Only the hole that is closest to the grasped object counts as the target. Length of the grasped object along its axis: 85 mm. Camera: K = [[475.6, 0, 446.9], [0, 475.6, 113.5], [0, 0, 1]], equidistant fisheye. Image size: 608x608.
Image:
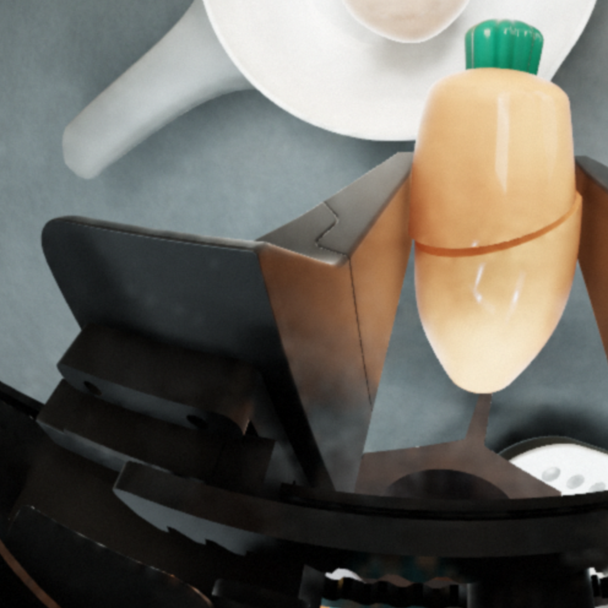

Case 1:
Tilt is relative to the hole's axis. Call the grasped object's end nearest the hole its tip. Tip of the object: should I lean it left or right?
Left.
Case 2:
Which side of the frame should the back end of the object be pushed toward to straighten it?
Right
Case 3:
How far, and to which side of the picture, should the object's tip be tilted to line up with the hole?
1.9° to the left
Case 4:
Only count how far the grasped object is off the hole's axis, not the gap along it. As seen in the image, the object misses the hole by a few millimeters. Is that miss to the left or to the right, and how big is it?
To the right, 2.1 mm
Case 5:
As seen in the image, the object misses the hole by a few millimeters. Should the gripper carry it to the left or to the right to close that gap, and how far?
To the left, 2.1 mm
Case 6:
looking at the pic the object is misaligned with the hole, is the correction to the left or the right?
to the left
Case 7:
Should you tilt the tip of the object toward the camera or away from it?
away
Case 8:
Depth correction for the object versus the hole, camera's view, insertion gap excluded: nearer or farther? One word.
nearer
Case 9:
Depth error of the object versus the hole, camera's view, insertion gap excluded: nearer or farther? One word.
farther
